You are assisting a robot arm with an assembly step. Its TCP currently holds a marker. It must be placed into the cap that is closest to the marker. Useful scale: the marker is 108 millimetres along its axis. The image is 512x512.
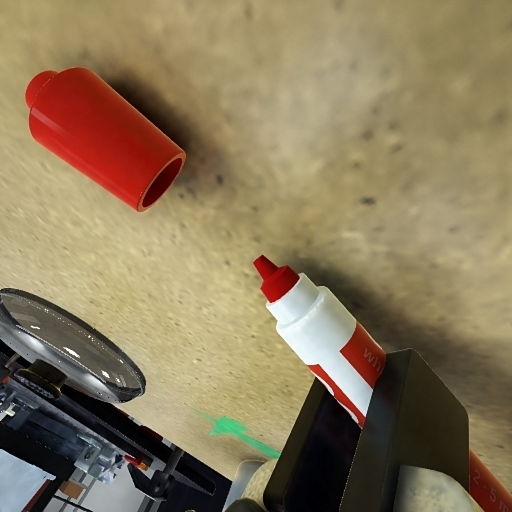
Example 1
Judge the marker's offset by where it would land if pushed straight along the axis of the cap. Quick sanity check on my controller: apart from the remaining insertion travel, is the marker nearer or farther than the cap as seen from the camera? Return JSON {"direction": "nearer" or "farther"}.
{"direction": "farther"}

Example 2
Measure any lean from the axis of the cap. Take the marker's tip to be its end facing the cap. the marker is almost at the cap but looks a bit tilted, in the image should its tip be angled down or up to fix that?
its tip should be angled down.

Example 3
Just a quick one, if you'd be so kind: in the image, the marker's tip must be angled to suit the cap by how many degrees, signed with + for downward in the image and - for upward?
+11°

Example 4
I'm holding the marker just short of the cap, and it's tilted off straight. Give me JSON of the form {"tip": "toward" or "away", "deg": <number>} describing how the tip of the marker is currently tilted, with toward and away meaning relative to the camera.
{"tip": "away", "deg": 7}
